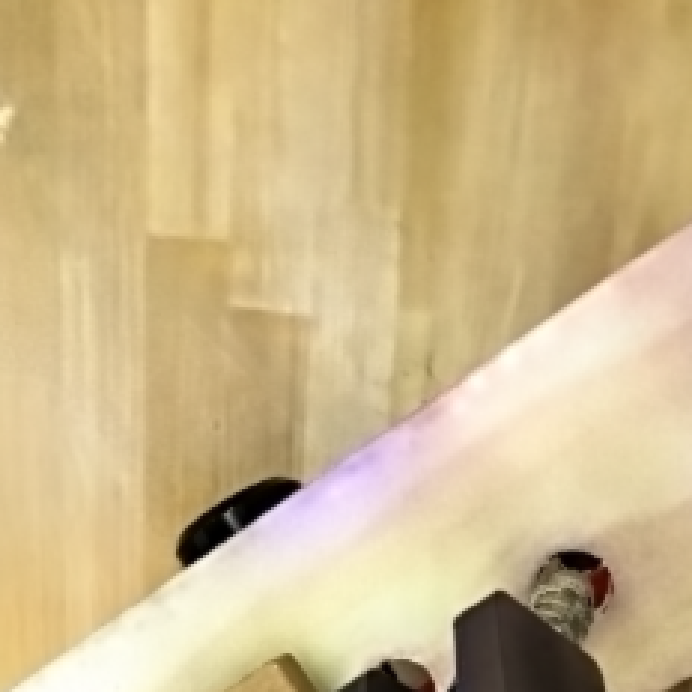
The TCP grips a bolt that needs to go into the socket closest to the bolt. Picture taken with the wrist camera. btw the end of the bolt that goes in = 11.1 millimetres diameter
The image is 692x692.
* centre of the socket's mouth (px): (574, 588)
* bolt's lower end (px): (571, 588)
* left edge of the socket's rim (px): (536, 587)
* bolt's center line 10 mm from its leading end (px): (560, 610)
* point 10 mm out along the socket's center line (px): (574, 593)
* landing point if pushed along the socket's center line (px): (571, 586)

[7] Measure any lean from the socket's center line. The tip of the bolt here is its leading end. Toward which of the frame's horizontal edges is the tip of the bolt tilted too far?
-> Toward the top edge

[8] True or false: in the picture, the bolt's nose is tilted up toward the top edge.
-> True

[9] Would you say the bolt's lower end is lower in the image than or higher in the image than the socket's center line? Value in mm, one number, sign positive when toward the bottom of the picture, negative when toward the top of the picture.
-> 0

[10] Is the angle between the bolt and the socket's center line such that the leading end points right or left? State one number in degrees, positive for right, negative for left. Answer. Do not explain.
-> 10

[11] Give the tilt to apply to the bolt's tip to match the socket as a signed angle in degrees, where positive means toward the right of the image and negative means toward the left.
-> -10°
